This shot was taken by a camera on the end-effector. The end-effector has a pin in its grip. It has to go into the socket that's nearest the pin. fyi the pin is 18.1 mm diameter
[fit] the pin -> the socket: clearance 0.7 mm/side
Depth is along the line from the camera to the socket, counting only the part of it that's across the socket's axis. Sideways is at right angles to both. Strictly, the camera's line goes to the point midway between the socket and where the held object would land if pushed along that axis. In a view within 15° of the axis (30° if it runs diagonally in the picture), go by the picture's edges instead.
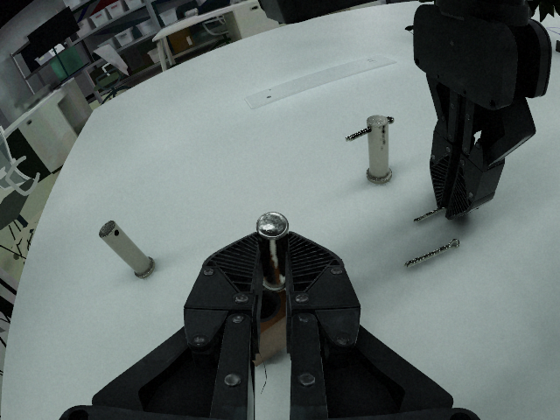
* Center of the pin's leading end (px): [274, 279]
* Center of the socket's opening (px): [261, 304]
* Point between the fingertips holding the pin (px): [274, 251]
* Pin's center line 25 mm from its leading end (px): [274, 262]
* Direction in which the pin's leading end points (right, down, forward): [0.00, 0.57, 0.83]
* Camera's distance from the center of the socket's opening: 17.9 cm
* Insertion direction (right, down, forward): [0.24, 0.67, 0.71]
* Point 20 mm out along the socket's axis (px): [251, 289]
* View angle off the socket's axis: 30 degrees
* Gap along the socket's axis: 6.5 mm
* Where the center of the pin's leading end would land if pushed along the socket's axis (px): [277, 284]
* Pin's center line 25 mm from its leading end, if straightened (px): [263, 256]
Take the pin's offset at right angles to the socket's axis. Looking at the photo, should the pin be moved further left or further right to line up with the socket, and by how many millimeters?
Further left, 15.0 mm
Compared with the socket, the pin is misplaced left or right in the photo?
Right
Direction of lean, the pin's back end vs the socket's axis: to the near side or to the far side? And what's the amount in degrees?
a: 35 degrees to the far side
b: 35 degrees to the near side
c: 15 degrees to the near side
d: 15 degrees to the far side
c
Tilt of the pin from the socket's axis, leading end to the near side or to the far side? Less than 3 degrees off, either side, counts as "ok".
Far side
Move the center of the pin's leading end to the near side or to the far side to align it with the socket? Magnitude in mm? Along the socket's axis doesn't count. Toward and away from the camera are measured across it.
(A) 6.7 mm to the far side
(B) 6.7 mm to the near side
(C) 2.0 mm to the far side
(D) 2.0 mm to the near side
B
